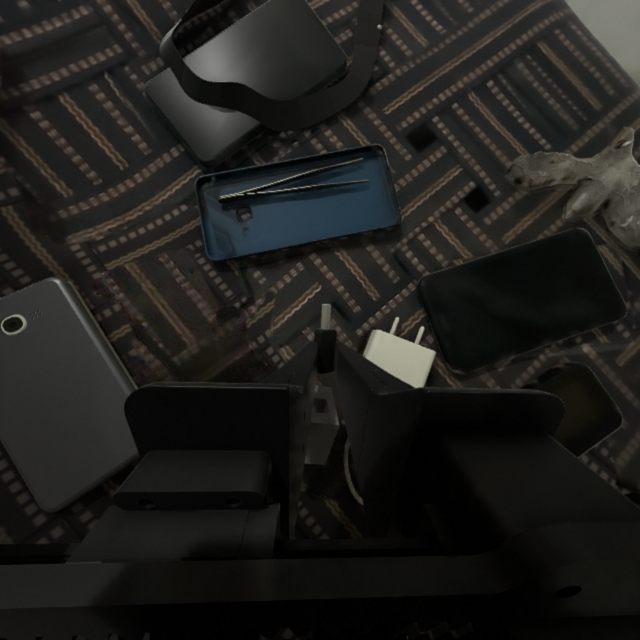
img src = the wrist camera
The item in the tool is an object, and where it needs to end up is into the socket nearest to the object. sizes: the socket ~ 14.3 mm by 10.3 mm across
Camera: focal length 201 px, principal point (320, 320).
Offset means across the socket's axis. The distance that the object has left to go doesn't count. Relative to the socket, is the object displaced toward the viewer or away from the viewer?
Away from the viewer
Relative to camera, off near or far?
Far
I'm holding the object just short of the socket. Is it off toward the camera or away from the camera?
It's off away from the camera.
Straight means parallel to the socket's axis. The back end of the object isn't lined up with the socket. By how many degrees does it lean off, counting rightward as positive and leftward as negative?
-13°
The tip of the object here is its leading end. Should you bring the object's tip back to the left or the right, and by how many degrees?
The left, 13°
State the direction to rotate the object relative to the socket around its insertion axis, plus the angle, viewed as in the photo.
clockwise, 23°
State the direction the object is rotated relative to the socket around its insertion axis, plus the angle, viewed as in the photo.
counterclockwise, 23°
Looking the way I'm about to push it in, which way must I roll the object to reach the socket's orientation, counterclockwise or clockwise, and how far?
Clockwise, 23°.
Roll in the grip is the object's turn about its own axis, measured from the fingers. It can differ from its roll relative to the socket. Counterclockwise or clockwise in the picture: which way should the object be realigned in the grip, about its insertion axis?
clockwise
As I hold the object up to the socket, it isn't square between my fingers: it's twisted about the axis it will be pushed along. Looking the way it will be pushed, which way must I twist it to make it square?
Clockwise
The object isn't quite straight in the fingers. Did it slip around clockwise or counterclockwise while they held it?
It slipped around counterclockwise, 28 degrees.
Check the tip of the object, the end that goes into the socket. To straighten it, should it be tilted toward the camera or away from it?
Away from it
